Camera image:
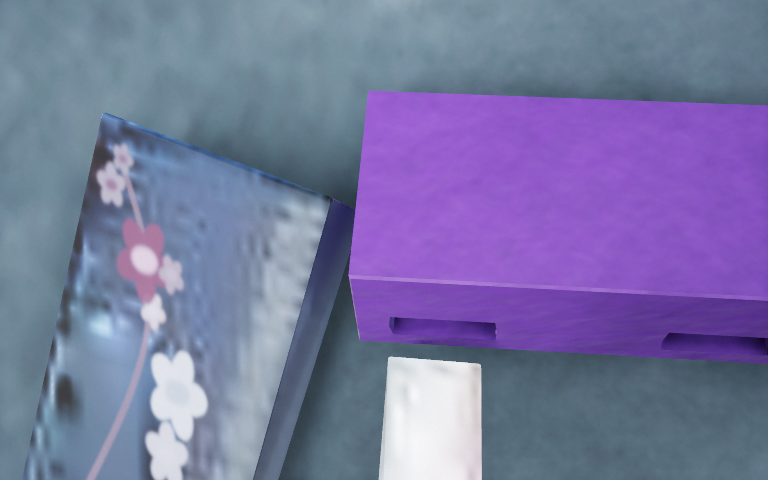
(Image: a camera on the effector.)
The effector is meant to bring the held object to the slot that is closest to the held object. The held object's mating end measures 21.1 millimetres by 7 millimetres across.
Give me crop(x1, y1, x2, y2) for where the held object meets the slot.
crop(360, 250, 590, 480)
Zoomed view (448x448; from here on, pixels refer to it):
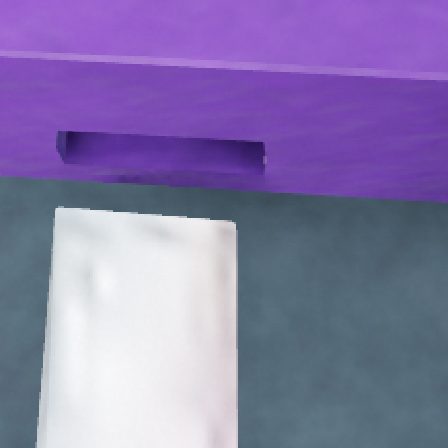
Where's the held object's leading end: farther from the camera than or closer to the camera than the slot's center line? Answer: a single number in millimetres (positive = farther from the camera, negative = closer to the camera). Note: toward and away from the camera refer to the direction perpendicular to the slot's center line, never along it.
-0.2
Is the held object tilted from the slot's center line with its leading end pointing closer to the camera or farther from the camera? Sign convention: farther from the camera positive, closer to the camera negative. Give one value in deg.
0.5
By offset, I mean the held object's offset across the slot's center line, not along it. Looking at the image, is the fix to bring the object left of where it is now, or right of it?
The fix is to bring it right.
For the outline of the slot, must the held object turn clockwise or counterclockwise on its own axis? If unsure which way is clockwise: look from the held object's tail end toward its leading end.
Counterclockwise
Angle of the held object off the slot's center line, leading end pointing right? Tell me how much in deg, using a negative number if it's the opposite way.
-0.6
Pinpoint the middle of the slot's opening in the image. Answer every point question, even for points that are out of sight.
[161, 153]
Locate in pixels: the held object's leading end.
[144, 224]
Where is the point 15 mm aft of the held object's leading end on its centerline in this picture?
[139, 359]
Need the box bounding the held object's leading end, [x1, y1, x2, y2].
[55, 206, 235, 238]
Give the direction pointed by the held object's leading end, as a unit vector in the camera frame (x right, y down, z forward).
[0.07, -0.87, 0.48]
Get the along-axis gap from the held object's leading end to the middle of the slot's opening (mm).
8.6
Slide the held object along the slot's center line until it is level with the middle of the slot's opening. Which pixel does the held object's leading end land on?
[147, 151]
